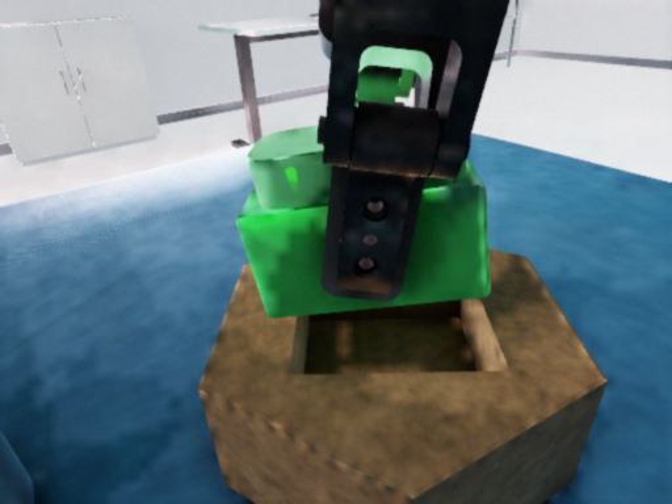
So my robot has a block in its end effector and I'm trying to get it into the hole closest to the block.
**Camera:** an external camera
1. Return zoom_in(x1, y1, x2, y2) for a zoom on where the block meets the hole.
zoom_in(190, 94, 600, 504)
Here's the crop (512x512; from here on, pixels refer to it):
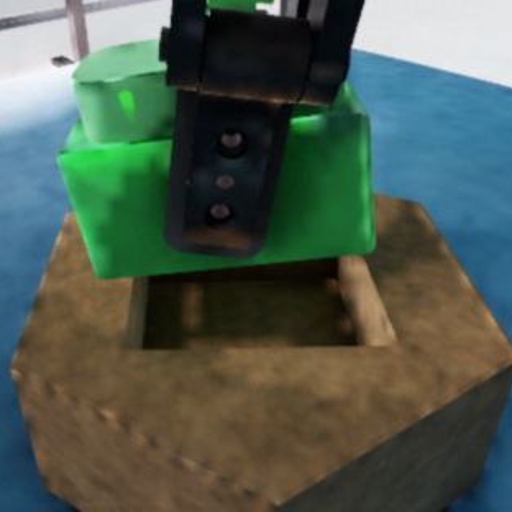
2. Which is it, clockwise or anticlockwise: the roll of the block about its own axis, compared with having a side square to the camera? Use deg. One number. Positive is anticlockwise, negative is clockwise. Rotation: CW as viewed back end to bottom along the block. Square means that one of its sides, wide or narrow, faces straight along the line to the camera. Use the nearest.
-5
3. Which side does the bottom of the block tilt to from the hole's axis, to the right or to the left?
Right
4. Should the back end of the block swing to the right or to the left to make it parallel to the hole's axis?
Right
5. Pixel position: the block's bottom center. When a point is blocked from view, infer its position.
(229, 200)
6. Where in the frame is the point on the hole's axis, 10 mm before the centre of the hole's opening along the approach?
(249, 241)
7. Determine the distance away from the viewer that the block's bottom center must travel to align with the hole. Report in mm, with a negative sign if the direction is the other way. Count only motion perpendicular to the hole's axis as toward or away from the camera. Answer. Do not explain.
-3.8
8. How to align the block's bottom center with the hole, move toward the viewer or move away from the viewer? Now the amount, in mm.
Toward, 3.8 mm
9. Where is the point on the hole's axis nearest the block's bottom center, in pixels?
(249, 207)
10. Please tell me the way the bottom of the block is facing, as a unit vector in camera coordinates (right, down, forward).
[0.18, 0.85, 0.50]
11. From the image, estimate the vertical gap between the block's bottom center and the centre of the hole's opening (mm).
21.6 mm
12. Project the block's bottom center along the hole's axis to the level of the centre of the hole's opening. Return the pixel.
(230, 261)
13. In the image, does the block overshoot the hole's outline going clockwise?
Yes.
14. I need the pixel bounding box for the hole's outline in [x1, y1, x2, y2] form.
[121, 210, 399, 350]
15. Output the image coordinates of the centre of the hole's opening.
(249, 269)
